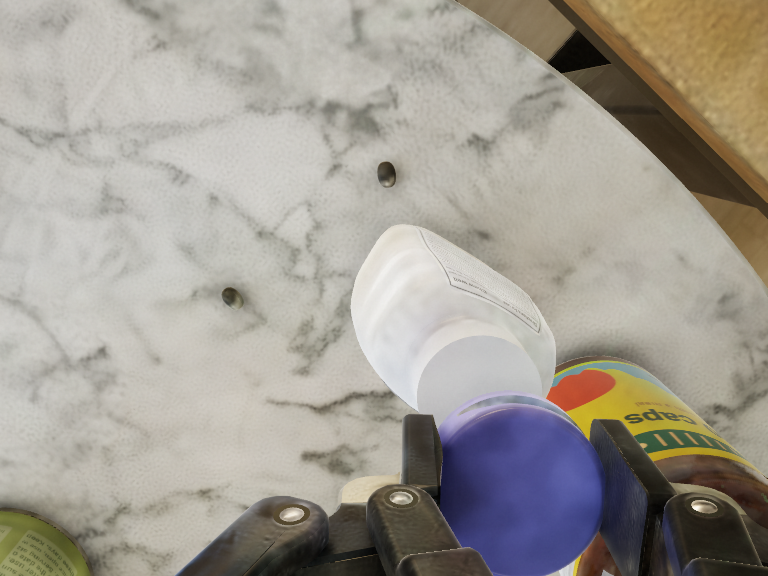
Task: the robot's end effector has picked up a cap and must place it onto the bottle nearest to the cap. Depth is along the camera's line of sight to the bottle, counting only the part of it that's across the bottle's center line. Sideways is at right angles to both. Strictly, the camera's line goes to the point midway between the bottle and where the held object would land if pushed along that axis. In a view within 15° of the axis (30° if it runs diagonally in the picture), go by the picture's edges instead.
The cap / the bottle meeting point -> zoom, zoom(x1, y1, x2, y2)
zoom(360, 236, 700, 576)
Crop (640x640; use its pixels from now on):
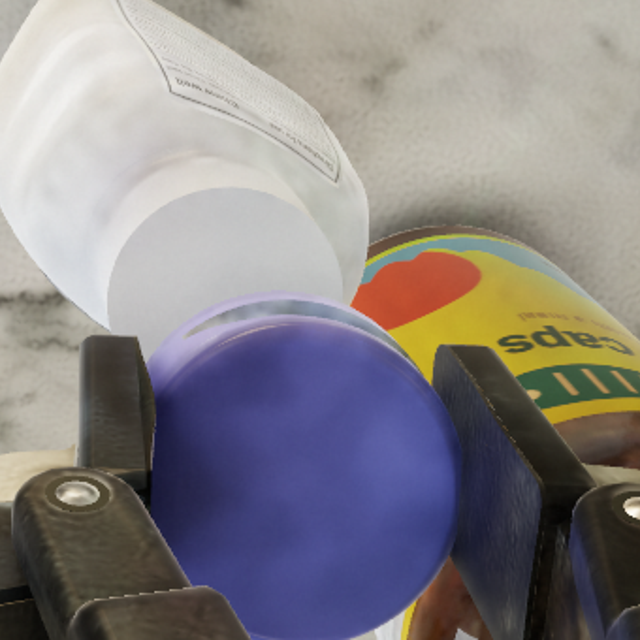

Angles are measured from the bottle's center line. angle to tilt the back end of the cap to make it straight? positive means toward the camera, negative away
-7°

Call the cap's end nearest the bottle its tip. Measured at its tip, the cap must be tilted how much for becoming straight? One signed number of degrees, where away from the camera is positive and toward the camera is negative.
-7°

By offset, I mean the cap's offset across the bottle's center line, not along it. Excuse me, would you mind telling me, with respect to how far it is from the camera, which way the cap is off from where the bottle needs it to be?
Too far from the camera

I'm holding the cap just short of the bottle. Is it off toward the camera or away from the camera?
It's off away from the camera.
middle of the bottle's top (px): (225, 301)
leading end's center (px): (278, 444)
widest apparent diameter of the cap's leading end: 313 px
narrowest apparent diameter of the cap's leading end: 303 px
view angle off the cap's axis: 23°
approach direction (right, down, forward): [-0.03, -0.24, 0.97]
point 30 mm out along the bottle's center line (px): (264, 394)

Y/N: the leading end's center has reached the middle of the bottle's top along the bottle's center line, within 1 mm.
no
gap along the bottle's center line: 31 mm
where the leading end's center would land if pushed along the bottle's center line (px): (236, 341)
